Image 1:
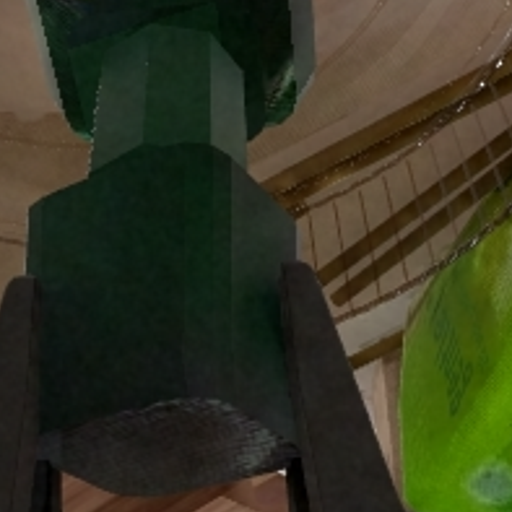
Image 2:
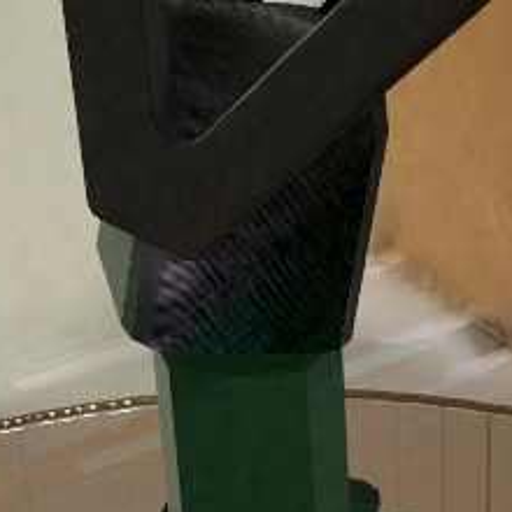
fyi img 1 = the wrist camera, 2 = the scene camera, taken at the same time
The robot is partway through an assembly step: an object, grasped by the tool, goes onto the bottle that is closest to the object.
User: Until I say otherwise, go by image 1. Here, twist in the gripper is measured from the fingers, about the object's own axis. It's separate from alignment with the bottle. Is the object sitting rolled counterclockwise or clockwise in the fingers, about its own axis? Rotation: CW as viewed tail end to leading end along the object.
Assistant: Counterclockwise
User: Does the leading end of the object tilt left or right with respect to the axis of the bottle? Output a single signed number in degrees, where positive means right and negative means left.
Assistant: -2
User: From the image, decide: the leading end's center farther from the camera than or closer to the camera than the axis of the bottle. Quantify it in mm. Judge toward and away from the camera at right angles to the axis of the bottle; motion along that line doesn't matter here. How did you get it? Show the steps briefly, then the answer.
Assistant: Image 1: leading end at (165, 226), bottle at (164, 208)
Image 2: leading end at (222, 285), bottle at (245, 335)
Let g be the gap along the axis, d the offset away from image 1's camera, and s the offset to the right in image 1
s ≈ 0.2 mm
In image 1 it looks 2.4 mm out along the axis: 0.68 g + 0.73 d = 2.4
In image 2 it looks 6.4 mm out along the axis: 0.87 g - 0.2 d + 0.44 s = 6.4
Solving: g = 6.6 mm, d = -2.9 mm
=> 2.9 mm closer
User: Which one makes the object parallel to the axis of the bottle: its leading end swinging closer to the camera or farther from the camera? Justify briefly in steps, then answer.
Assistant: If it were straight, the object would be seen about 44° from end-on
It's seen about 56° from end-on
Its tail end leans 56 - 44 = 12° farther from the camera, so its leading end points closer to the camera
=> Farther
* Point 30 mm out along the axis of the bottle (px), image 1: (157, 380)
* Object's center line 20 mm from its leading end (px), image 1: (165, 362)
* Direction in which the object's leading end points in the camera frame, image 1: [0.01, -0.85, 0.52]
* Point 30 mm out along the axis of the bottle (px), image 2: (229, 115)
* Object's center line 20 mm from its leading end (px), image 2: (245, 143)
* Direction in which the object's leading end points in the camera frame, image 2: [-0.15, 0.83, 0.54]
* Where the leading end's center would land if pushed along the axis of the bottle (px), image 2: (225, 331)
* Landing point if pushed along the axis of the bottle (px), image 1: (166, 193)
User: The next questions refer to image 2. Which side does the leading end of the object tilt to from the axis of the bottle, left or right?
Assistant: Left
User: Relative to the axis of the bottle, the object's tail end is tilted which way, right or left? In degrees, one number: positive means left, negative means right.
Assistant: -12
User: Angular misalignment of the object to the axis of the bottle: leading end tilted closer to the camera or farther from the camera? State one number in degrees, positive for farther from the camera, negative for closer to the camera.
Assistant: 4
